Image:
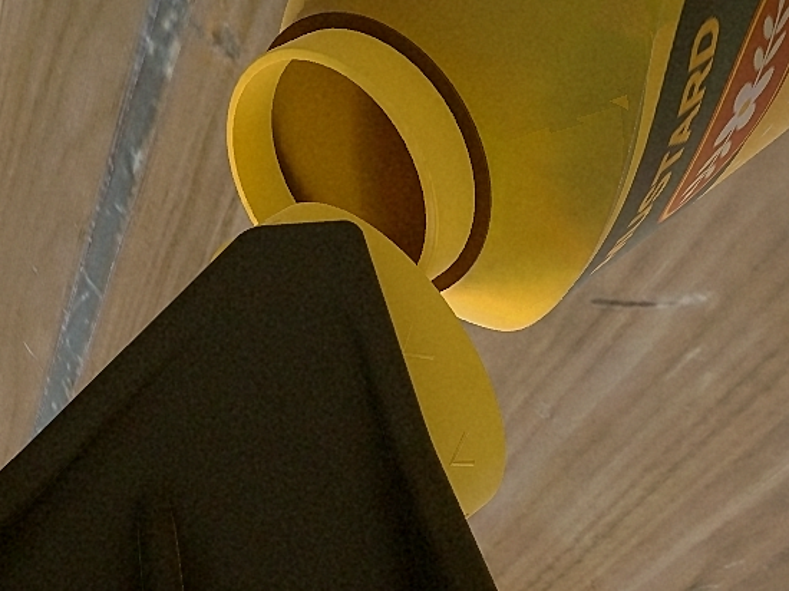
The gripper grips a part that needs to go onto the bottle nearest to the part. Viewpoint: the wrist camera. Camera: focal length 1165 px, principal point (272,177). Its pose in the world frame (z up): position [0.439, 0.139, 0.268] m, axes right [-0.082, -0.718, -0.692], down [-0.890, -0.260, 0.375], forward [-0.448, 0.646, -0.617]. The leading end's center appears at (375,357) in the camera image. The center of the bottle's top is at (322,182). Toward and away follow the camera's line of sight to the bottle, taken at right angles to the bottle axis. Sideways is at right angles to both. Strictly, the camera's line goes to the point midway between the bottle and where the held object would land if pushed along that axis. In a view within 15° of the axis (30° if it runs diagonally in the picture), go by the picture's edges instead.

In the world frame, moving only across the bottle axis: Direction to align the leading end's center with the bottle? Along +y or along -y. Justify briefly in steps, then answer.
Move down in the image ≈ -21.2 mm, along [-0.74, -0.67, 0.00]
Move farther from the camera ≈ 4.6 mm, along [-0.67, 0.74, 0.00]
y: -21.2 × -0.67 + 4.6 × 0.74 = 17.6 mm
Final answer: +y
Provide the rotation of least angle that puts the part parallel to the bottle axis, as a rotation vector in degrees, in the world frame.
[8, 6, 0]
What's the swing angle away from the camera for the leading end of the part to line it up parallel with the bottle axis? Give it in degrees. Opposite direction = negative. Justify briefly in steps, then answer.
If it were straight, the part would be seen about 52° from end-on
It's seen about 63° from end-on
Its rear end leans 63 - 52 = 11° farther from the camera, so its leading end points closer to the camera
Final answer: 11
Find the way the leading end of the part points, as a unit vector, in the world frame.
[0.11, -0.14, -0.98]
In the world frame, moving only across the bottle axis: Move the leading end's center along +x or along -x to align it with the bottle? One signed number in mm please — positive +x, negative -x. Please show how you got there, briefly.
Move down in the image ≈ -21.2 mm, along [-0.74, -0.67, 0.00]
Move farther from the camera ≈ 4.6 mm, along [-0.67, 0.74, 0.00]
x: -21.2 × -0.74 + 4.6 × -0.67 = 12.6 mm
Final answer: 12.6
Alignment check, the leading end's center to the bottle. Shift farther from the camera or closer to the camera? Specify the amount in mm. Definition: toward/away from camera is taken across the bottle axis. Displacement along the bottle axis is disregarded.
4.6 mm farther
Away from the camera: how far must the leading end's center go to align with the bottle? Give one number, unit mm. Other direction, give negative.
4.6
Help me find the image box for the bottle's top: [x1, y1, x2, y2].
[224, 46, 436, 310]
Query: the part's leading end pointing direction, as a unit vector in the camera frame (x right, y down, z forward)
[0.77, -0.43, 0.46]
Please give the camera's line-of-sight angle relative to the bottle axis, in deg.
50
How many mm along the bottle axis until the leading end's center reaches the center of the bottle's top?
11.8 mm
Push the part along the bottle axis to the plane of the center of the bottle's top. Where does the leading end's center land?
(436,312)
